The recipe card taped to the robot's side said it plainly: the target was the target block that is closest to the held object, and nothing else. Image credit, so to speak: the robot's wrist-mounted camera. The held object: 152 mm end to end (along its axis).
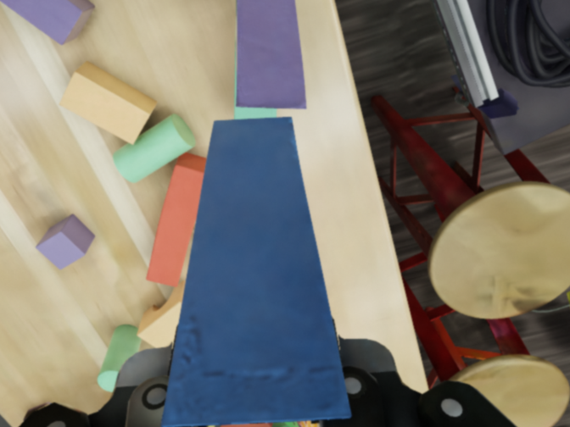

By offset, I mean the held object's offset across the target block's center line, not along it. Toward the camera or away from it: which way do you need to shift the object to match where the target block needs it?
Away
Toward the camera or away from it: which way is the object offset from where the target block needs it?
Toward
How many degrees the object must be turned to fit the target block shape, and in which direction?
4° clockwise
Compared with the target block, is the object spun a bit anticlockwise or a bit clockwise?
anticlockwise
